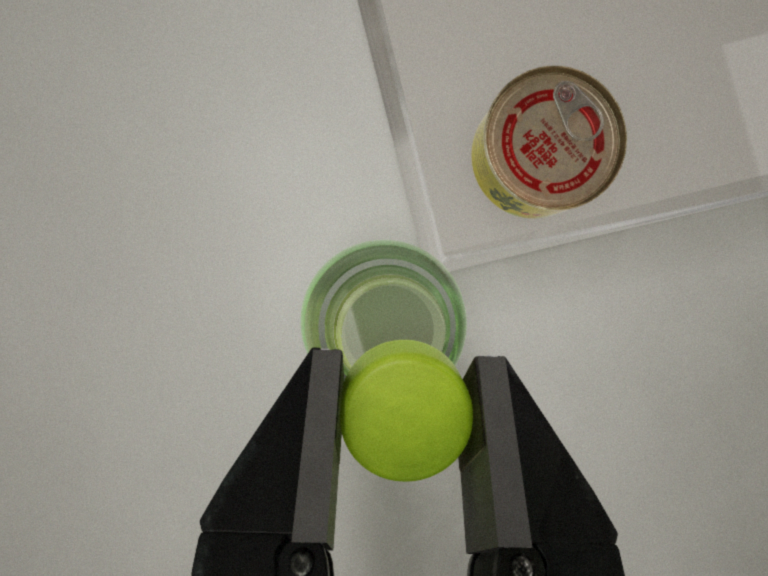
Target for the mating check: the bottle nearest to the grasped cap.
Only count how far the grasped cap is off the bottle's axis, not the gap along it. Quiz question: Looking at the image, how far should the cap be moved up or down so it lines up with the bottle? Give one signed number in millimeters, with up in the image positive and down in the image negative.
+15.3 mm

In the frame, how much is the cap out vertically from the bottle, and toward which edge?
15.3 mm, toward the bottom edge

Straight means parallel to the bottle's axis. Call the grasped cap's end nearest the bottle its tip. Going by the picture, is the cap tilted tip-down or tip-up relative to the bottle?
tip-up

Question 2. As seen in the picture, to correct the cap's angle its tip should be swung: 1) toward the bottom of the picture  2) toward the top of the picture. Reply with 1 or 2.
1

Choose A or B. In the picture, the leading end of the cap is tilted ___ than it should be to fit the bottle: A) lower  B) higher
B

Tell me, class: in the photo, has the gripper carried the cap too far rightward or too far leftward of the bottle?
It has carried it too far rightward.

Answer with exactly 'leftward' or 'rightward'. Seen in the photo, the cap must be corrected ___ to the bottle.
leftward
